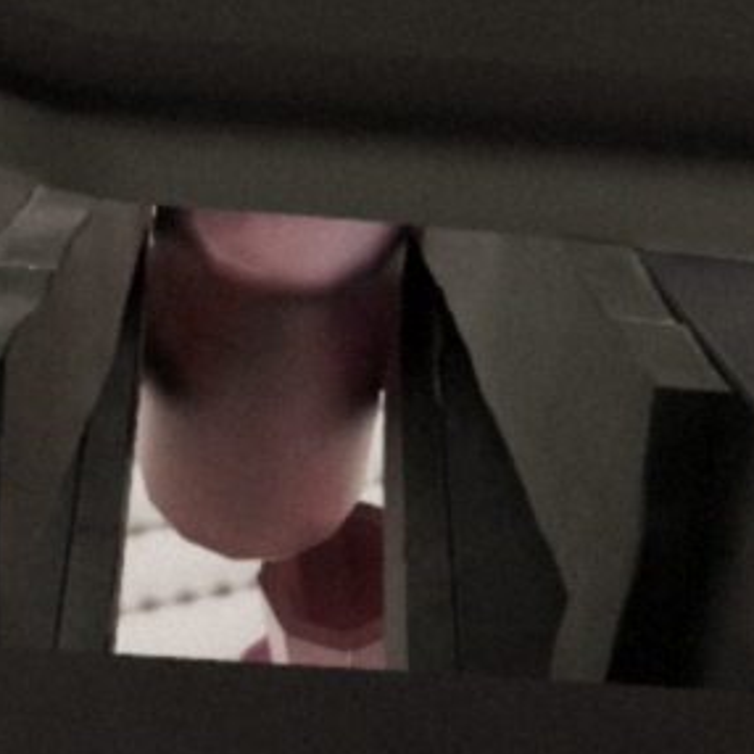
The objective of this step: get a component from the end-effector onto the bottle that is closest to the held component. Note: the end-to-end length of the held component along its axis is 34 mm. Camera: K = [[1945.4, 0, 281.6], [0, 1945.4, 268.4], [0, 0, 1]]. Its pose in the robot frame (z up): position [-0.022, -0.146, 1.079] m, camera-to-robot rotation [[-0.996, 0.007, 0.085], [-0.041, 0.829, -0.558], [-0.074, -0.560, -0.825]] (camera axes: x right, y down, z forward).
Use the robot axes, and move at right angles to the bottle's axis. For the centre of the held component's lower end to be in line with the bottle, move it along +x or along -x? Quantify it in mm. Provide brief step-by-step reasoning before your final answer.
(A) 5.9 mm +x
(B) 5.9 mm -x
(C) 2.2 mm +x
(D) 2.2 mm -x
Move right ≈ 5.1 mm, along [-0.99, -0.17, 0.00]
Move farther from the camera ≈ -4.9 mm, along [0.17, -0.99, 0.00]
x: 5.1 × -0.99 + -4.9 × 0.17 = -5.9 mm
Answer: B
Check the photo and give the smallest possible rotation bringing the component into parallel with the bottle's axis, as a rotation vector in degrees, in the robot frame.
[1, 8, 0]
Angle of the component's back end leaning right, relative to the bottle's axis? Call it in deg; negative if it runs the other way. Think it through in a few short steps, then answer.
Lower end at (251, 457)
20 mm back along its center line: (271, 305)
If it were straight, that would be at (223, 298)
The difference has a component of 47.1 px right
At about 16.56 px/mm, that's 47.1 / 16.56 = 2.8 mm
Its back end leans asin(2.8 / 20) = 8° that way, so its lower end points left
Answer: 8
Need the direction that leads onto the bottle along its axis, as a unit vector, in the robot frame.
[0.00, 0.00, -1.00]
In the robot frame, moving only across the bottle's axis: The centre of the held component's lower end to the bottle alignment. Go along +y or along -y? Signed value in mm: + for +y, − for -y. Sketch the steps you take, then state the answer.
Move right ≈ 5.1 mm, along [-0.99, -0.17, 0.00]
Move farther from the camera ≈ -4.9 mm, along [0.17, -0.99, 0.00]
y: 5.1 × -0.17 + -4.9 × -0.99 = 4.0 mm
Answer: 4.0
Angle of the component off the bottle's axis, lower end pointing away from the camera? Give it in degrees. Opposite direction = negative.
2
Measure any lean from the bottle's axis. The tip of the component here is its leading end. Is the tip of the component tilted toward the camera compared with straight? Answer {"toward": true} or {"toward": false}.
{"toward": false}
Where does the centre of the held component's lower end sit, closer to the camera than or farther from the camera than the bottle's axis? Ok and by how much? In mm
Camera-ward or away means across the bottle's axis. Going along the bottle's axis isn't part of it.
Farther, 4.9 mm
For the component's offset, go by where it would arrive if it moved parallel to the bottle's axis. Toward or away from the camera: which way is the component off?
Away from the camera
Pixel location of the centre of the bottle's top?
(342, 572)
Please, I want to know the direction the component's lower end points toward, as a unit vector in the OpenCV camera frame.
[-0.07, 0.54, 0.84]
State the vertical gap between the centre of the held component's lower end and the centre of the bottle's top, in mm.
9.7 mm
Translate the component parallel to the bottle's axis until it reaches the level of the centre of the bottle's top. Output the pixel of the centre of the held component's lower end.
(263, 521)
